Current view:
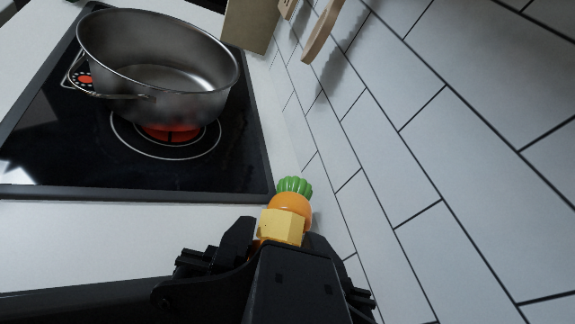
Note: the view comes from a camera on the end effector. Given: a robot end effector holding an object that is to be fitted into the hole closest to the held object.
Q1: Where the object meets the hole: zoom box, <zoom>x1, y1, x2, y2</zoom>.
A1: <zoom>210, 150, 330, 270</zoom>
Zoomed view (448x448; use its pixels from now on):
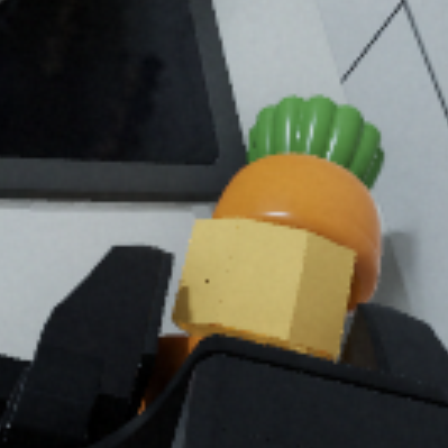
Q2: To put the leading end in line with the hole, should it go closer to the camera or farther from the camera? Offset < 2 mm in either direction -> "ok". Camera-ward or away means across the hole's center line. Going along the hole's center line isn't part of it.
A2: Farther
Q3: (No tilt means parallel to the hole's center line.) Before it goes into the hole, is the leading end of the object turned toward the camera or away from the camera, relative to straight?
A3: toward
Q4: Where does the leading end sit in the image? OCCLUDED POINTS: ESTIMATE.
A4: (275, 243)
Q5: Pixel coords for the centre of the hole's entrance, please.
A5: (286, 278)
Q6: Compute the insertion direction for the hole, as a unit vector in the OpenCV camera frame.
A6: [0.19, -0.67, 0.72]
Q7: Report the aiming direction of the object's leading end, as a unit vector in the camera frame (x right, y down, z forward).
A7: [0.20, -0.89, 0.41]
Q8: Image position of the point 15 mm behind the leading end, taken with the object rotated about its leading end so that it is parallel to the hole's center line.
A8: (257, 315)
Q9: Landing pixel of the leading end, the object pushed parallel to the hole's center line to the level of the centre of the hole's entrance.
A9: (282, 215)
